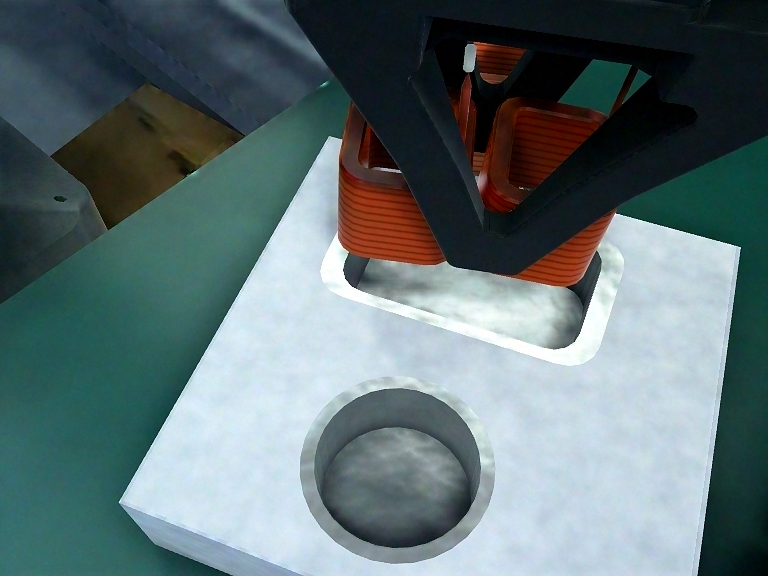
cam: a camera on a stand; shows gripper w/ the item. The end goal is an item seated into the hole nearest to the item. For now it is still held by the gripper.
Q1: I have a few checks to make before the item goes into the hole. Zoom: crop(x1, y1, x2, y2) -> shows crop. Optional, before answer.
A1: crop(200, 0, 660, 460)
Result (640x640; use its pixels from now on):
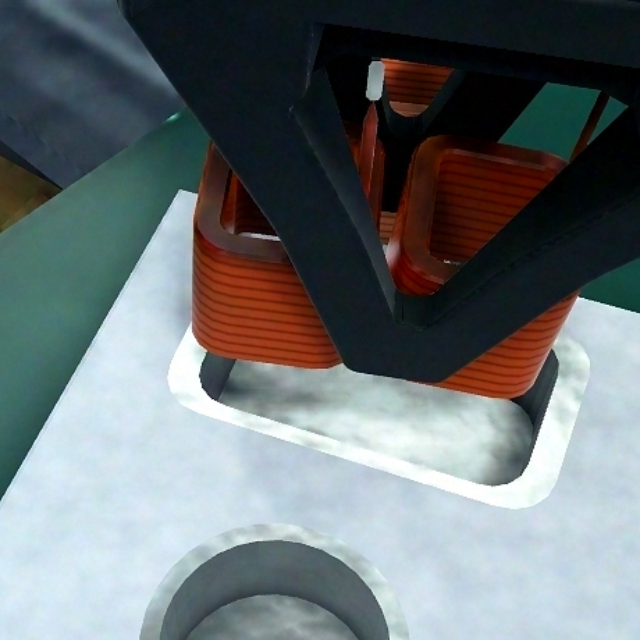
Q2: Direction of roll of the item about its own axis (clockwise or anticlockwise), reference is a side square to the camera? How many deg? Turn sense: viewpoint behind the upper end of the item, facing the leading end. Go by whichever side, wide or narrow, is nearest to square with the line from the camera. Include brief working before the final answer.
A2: Across its leading end, its midline runs from [199, 277] to [540, 328]
Square to the camera, that would run from [203, 264] to [539, 343]
So it's rolled about 6° anticlockwise
Answer: 6° anticlockwise
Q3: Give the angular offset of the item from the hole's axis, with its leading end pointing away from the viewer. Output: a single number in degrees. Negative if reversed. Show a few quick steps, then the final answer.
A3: Leading end at [369, 303]
30 mm back along its center line: [405, 155]
If it were straight, that would be at [389, 158]
The difference has a component of 4.9 px away from the viewer
At about 5.24 px/mm, that's 4.9 / 5.24 = 0.9 mm
Its upper end leans asin(0.9 / 30) = 2° that way, so its leading end points toward the viewer
Answer: -2
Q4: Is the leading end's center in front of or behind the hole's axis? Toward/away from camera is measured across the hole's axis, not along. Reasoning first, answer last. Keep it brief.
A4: Leading end at [369, 303], hole at [379, 366]
Gap along the axis ≈ 12.2 mm
Pushed straight in, it lands at [362, 350]
Its miss has a component of 13.1 px away from the viewer
Scale that way ≈ 4.87 px/mm
Offset = 13.1 / 4.87 = 2.7 mm
Answer: Behind
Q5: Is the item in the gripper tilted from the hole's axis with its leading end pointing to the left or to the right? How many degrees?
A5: 4° left
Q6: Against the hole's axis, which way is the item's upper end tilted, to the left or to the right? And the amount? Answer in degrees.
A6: 4° right
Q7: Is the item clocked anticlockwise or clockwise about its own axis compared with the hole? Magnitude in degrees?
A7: 13° anticlockwise
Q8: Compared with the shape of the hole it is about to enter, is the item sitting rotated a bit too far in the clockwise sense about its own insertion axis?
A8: No
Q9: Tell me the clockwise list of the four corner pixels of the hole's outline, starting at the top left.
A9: [254, 253], [565, 340], [524, 498], [185, 393]
